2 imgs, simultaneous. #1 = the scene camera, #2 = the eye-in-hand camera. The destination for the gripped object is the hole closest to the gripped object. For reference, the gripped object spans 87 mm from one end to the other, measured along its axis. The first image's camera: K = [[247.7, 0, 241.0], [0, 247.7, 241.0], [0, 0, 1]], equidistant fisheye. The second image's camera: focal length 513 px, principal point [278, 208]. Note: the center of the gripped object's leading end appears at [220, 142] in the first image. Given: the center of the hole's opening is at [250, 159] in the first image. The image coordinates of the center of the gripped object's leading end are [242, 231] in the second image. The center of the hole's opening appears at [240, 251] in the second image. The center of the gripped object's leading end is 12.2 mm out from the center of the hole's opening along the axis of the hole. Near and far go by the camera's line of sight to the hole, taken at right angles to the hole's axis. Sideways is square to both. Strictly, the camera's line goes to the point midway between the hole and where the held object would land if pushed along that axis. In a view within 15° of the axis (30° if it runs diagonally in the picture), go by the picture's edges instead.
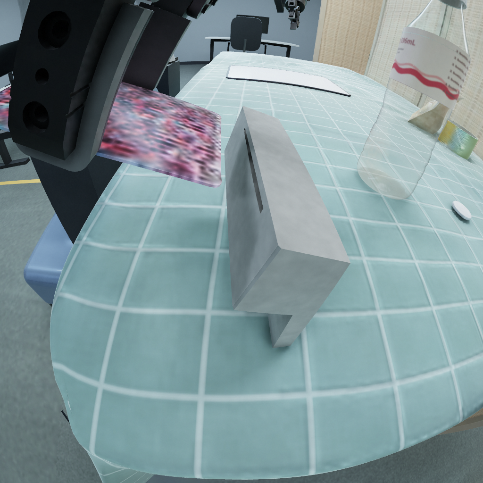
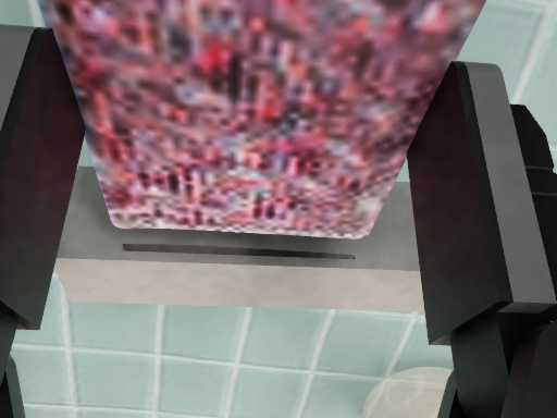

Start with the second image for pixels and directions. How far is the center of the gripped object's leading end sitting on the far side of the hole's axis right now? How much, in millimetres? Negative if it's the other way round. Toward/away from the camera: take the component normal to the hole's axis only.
-2.8

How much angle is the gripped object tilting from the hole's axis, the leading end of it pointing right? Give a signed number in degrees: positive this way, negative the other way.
0

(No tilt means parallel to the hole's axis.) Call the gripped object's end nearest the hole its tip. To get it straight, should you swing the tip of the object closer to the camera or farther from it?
closer

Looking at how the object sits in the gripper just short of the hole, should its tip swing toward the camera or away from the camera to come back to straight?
Its tip should swing 5° toward the camera.
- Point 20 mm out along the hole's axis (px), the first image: [196, 144]
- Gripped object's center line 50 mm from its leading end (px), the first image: [85, 100]
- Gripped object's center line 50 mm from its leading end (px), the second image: [254, 58]
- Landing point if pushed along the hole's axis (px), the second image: [241, 260]
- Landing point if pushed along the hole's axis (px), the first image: [253, 152]
